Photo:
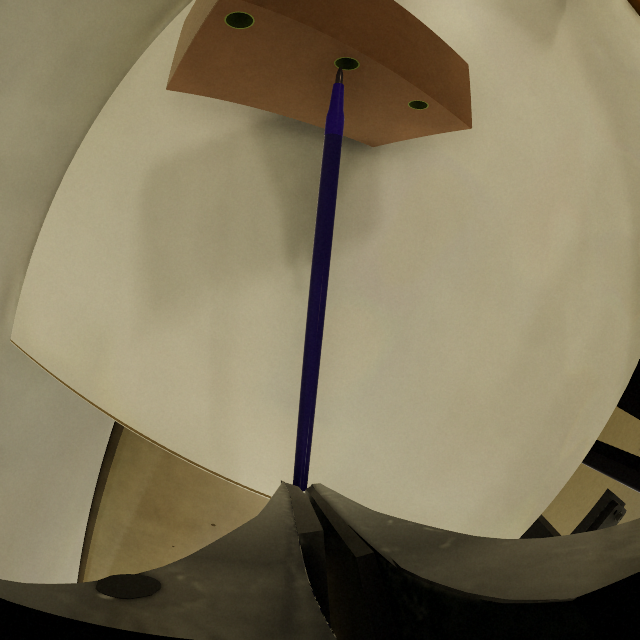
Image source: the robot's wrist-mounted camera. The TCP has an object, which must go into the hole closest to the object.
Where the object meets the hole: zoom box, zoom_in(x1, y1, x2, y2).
zoom_in(260, 0, 420, 160)
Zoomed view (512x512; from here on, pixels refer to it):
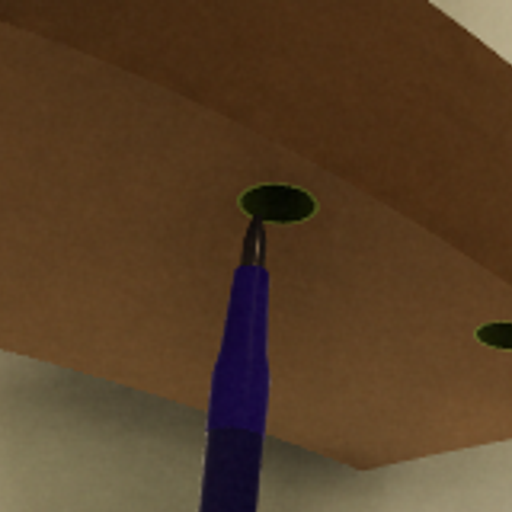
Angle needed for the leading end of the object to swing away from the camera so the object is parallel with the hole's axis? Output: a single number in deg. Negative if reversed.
0
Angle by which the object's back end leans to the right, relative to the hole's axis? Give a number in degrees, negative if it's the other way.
-1
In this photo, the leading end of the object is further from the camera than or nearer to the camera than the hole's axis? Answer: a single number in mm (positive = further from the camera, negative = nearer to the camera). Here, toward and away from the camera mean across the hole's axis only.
-2.0
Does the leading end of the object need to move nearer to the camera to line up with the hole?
No
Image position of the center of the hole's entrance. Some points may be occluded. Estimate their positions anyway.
[278, 204]
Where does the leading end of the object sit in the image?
[257, 216]
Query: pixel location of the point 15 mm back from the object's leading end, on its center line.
[240, 382]
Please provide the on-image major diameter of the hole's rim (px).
75 px
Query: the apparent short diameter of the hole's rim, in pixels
38 px
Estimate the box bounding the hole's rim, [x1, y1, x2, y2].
[240, 185, 315, 222]
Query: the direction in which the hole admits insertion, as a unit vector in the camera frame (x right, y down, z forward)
[0.07, -0.98, -0.20]
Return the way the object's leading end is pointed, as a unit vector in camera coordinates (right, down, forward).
[0.10, -0.97, -0.20]
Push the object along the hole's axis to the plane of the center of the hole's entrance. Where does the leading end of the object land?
[259, 189]
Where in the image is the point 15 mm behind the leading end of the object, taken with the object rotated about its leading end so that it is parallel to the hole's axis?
[245, 382]
